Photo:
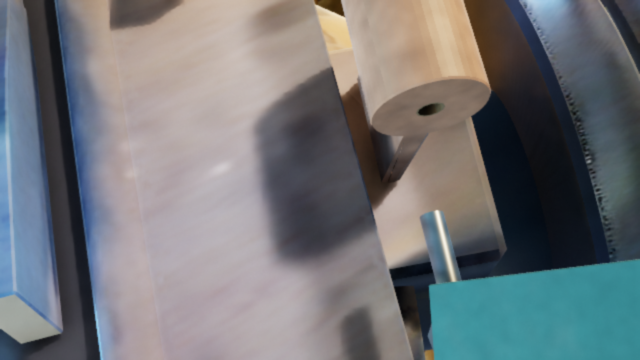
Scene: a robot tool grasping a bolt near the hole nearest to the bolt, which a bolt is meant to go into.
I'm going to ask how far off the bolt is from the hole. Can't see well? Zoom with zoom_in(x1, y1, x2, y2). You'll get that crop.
zoom_in(260, 40, 550, 330)
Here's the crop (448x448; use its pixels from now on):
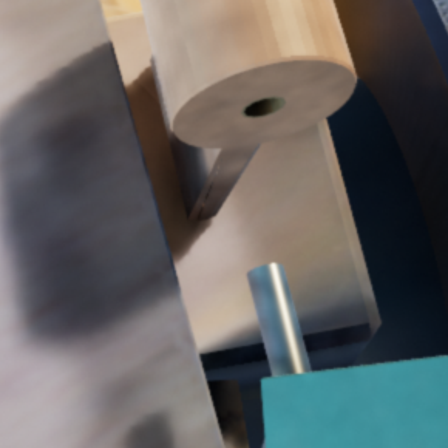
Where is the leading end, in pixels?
(264, 270)
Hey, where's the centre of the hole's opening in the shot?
(263, 107)
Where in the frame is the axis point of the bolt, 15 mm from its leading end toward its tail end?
(288, 360)
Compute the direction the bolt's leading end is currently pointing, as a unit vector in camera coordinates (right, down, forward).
[-0.19, -0.92, 0.34]
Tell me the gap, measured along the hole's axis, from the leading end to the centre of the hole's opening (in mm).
28 mm
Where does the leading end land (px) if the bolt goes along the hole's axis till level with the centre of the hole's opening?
(224, 117)
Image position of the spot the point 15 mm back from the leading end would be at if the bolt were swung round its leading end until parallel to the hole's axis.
(288, 360)
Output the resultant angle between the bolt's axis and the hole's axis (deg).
0°
